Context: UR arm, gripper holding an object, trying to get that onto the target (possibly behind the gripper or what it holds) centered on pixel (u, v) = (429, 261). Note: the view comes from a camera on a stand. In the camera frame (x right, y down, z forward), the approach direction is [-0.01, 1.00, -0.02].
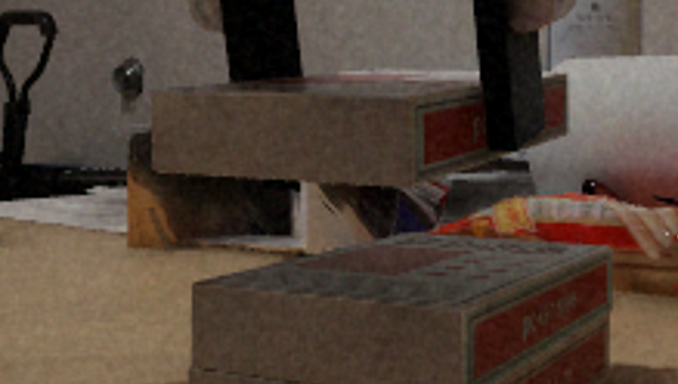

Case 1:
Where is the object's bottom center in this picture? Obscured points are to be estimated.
(387, 151)
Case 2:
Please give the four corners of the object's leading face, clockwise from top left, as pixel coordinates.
(151, 172), (371, 128), (569, 135), (411, 189)
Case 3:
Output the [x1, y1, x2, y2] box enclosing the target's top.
[187, 231, 615, 309]
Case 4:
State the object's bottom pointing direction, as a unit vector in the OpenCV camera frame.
[0.01, 1.00, 0.07]
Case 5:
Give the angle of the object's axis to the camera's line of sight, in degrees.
82°
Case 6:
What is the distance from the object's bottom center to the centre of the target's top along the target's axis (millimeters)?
26.3 mm
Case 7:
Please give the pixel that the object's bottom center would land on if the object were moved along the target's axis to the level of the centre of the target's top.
(385, 256)
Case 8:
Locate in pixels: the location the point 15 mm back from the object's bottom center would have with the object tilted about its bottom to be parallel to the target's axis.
(387, 92)
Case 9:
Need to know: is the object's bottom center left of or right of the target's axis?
Left
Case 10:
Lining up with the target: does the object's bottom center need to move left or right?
Right
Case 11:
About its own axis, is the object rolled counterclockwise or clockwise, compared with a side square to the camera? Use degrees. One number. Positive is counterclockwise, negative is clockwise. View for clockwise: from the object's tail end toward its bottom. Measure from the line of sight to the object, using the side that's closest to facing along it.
-31
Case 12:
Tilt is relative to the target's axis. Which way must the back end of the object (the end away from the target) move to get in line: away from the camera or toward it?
Away from the camera
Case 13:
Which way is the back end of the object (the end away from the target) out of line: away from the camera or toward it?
Toward it
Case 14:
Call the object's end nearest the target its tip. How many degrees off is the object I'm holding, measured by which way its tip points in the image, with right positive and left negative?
2°
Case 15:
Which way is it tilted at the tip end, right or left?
right
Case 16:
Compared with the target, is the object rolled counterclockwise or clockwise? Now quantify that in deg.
Counterclockwise, 1°
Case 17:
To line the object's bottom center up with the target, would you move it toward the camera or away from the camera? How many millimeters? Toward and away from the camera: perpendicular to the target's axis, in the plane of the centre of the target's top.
Can't tell exactly from this view: somewhere between 16.0 mm toward and 3.0 mm away. I'd look again from closer, or from another side.
